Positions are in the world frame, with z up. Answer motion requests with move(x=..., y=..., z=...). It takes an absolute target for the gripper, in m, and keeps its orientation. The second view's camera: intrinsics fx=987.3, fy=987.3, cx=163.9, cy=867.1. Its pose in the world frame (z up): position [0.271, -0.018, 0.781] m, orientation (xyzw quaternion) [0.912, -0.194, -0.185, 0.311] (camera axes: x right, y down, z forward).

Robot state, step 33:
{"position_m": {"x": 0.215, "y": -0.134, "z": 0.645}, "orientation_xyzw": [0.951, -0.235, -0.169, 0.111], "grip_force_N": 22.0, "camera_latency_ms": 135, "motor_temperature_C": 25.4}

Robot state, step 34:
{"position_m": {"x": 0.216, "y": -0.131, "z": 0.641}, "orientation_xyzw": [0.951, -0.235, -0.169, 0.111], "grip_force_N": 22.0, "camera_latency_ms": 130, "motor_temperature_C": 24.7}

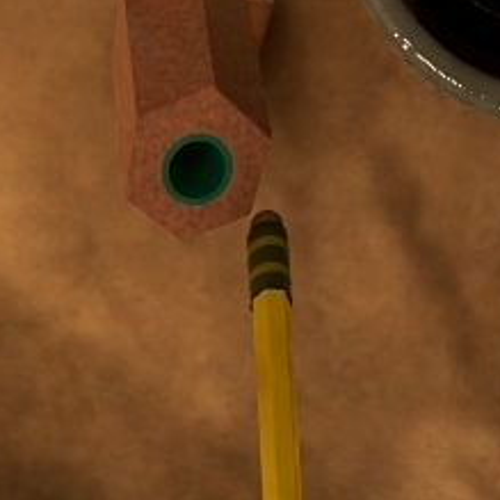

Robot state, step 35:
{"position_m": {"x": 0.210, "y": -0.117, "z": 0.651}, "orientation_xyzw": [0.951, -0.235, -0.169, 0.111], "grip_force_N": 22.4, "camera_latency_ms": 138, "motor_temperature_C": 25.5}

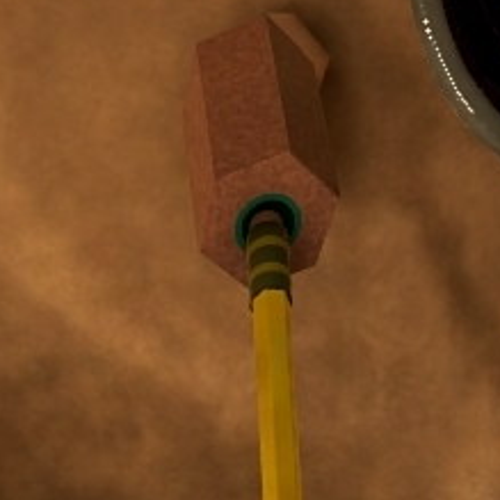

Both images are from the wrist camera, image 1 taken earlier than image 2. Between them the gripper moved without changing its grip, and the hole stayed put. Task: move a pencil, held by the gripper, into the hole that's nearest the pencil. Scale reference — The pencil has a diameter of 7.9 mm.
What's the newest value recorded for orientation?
[0.951, -0.235, -0.169, 0.111]
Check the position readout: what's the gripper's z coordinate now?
0.651 m
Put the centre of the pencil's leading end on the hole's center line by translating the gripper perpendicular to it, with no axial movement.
move(x=0.210, y=-0.118, z=0.650)
